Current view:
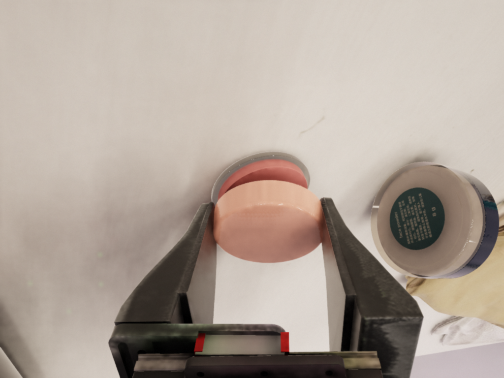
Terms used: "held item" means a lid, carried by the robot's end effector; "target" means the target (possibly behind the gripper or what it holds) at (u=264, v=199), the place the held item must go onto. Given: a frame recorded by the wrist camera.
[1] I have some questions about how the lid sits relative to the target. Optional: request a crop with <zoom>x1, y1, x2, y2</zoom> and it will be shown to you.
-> <zoom>160, 90, 350, 280</zoom>
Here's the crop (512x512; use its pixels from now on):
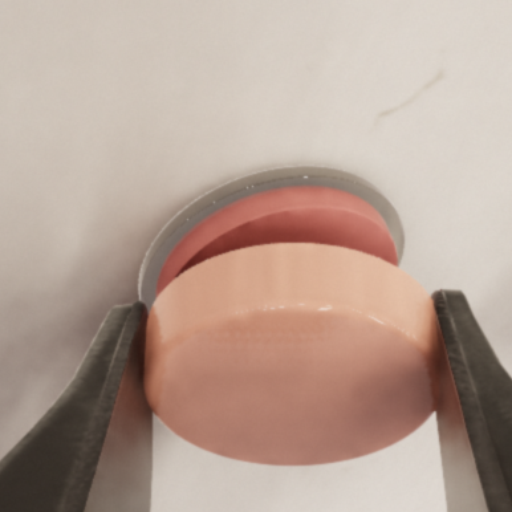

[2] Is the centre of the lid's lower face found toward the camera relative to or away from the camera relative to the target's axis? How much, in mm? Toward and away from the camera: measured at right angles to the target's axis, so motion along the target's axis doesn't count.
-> Away, 0.2 mm

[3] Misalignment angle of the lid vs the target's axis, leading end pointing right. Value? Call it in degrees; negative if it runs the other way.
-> +15
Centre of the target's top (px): [282, 295]
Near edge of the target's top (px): [255, 218]
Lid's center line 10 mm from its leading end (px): [293, 379]
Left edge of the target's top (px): [166, 337]
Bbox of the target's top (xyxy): [161, 207, 399, 371]
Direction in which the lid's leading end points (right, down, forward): [0.01, -0.78, 0.63]
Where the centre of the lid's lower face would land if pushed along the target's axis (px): [279, 297]
